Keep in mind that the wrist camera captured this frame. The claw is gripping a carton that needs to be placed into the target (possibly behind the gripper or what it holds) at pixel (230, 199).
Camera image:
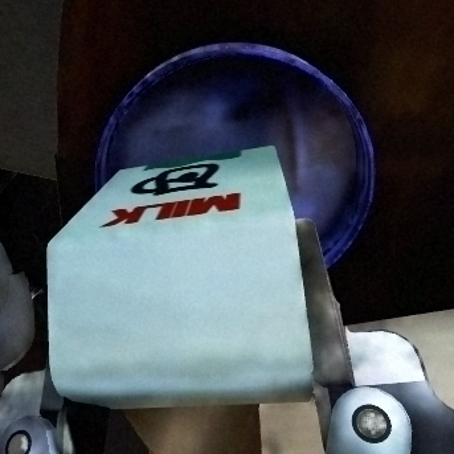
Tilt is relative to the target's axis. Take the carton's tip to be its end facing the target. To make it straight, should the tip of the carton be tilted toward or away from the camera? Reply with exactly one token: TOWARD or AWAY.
TOWARD

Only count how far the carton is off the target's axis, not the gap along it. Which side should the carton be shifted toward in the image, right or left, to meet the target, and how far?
Right, 7.5 mm

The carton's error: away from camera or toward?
Away from the camera.

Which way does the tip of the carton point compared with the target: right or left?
Right

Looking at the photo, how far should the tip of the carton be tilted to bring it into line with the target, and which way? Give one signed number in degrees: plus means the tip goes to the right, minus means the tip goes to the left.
-2.3°
